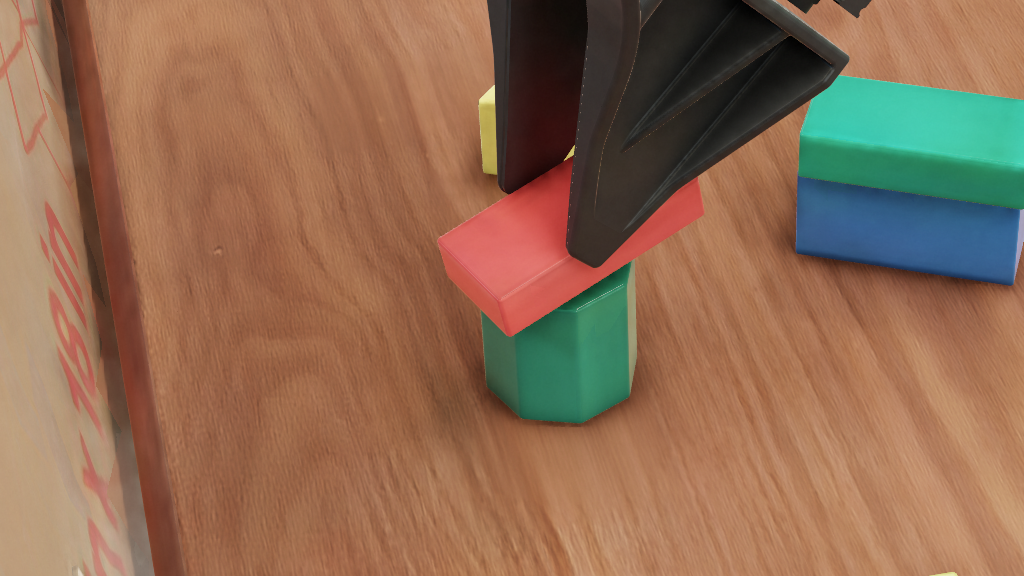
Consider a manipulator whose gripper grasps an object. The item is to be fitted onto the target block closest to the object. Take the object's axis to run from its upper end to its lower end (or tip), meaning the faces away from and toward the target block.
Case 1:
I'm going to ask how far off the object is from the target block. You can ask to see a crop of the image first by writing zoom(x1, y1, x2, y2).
zoom(390, 40, 800, 450)
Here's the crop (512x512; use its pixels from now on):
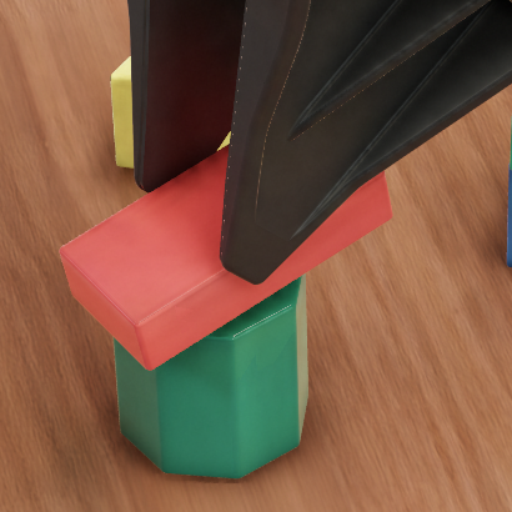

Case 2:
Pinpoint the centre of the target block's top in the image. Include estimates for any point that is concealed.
(208, 272)

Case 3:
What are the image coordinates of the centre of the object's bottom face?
(232, 257)

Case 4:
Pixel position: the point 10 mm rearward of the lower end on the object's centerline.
(224, 222)

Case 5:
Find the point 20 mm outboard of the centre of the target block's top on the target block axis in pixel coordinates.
(204, 196)

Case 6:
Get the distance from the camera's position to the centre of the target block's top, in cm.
68.3 cm

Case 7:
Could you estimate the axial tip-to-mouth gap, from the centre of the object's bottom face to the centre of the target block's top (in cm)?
0.69 cm

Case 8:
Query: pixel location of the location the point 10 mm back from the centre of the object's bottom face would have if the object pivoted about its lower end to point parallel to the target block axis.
(231, 219)

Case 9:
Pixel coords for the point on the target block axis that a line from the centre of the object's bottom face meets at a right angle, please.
(207, 246)

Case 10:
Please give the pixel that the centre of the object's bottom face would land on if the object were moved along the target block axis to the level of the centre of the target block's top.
(233, 283)

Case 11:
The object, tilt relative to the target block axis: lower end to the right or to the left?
right

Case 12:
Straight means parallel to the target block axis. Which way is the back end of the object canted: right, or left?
It's canted left.

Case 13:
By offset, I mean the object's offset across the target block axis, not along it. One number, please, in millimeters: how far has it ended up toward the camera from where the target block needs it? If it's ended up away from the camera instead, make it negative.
+3.6 mm

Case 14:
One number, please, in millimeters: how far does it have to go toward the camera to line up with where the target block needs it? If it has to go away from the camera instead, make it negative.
-3.6 mm

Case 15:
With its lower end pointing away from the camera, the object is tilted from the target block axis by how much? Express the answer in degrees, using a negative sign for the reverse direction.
5

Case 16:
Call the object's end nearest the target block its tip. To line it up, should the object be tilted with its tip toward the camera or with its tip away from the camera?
Tilt it 5° with its tip toward the camera.

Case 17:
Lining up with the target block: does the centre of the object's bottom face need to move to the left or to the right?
left

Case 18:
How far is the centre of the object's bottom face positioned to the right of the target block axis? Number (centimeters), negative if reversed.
0.50

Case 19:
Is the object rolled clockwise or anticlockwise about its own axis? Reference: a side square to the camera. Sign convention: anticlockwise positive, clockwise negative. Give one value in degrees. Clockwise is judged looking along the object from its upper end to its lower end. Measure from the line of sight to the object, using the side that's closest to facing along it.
26
